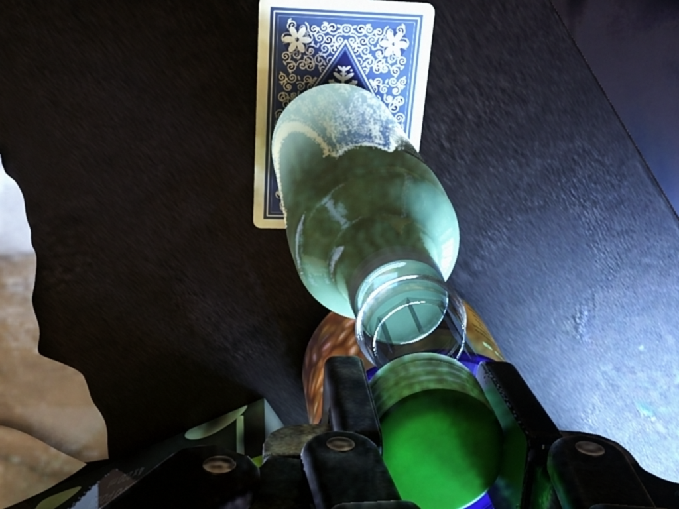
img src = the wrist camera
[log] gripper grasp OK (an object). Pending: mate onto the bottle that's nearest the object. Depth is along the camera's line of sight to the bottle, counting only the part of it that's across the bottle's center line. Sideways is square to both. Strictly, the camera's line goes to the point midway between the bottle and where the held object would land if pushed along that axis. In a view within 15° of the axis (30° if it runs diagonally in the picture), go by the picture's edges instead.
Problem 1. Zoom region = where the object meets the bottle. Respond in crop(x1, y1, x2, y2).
crop(290, 219, 580, 509)
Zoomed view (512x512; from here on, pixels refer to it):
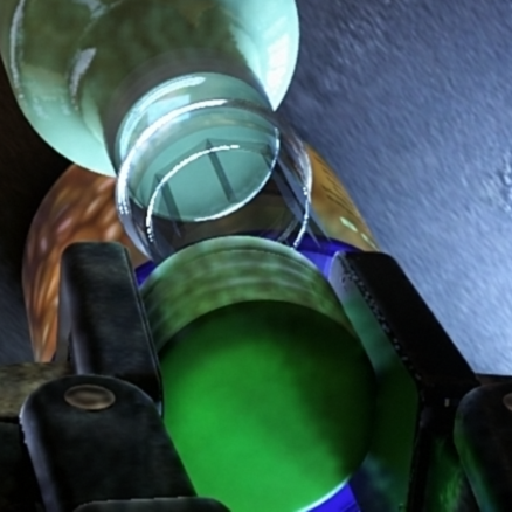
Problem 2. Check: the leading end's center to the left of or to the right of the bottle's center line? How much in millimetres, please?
left, 4.7 mm
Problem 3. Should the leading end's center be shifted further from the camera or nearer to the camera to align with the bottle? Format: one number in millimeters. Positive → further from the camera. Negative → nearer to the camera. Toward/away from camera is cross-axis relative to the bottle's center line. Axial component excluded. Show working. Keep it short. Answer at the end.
Leading end at (232, 340), bottle at (246, 265)
Gap along the axis ≈ 8.3 mm
Pushed straight on, it lands at (217, 299)
Its miss has a component of 20.5 px further from the camera
Scale that way ≈ 6.93 px/mm
Offset = 20.5 / 6.93 = 3.0 mm
Final answer: -3.0
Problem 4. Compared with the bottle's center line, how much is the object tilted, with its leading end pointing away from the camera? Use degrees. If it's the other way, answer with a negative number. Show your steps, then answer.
Leading end at (232, 340)
10 mm back along its center line: (246, 381)
If it were straight, that would be at (253, 395)
The difference has a component of 14.8 px nearer to the camera
At about 7.35 px/mm, that's 14.8 / 7.35 = 2.0 mm
Its back end leans asin(2.0 / 10) = 12° that way, so its leading end points further from the camera
Final answer: 12
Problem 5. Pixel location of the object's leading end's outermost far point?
(270, 434)
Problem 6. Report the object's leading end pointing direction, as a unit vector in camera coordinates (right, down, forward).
[-0.05, -0.25, 0.97]
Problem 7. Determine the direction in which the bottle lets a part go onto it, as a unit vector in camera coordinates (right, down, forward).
[-0.13, -0.42, 0.90]
